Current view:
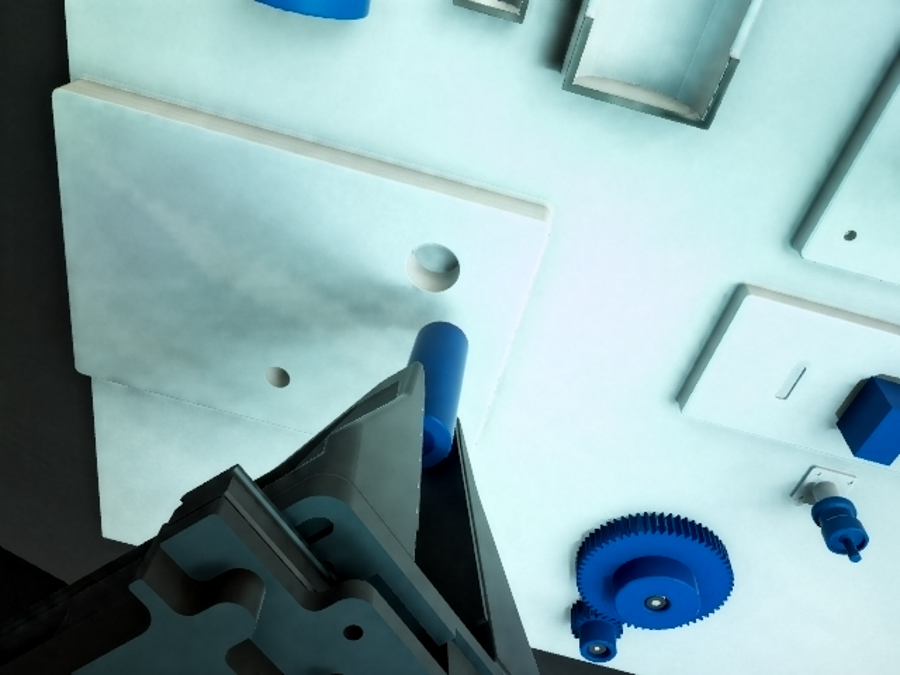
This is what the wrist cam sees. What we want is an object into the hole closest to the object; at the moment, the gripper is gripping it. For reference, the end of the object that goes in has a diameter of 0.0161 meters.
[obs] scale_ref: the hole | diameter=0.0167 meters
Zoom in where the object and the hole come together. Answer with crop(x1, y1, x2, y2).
crop(350, 210, 610, 470)
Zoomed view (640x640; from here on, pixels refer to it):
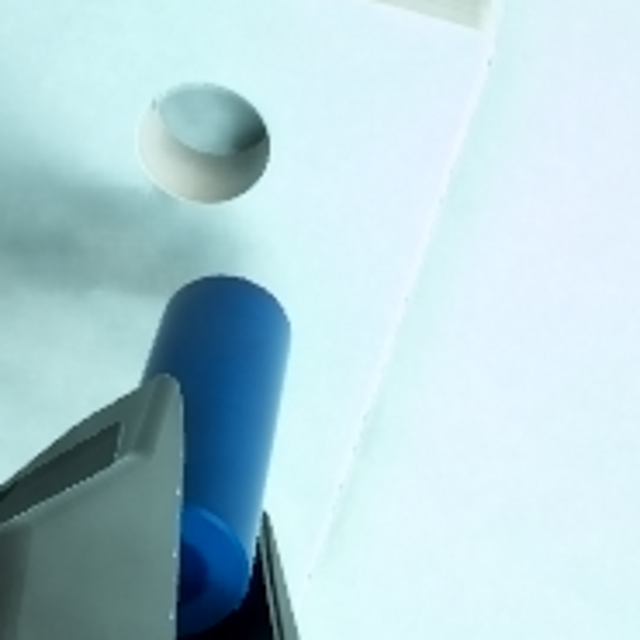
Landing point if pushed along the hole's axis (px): (245, 254)
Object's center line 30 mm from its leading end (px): (192, 463)
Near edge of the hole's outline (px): (218, 86)
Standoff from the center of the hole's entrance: 19 mm
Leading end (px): (226, 332)
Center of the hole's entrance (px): (202, 145)
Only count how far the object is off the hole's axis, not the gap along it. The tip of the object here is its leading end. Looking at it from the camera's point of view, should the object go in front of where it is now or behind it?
front
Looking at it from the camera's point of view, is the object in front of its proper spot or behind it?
behind
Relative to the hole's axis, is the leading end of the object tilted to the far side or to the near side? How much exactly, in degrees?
Far side, 6°
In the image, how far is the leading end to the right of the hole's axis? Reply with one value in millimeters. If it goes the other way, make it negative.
9
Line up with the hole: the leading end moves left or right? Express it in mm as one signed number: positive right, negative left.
-9
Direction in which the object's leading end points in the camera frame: [0.11, -0.45, 0.89]
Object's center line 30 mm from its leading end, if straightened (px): (189, 486)
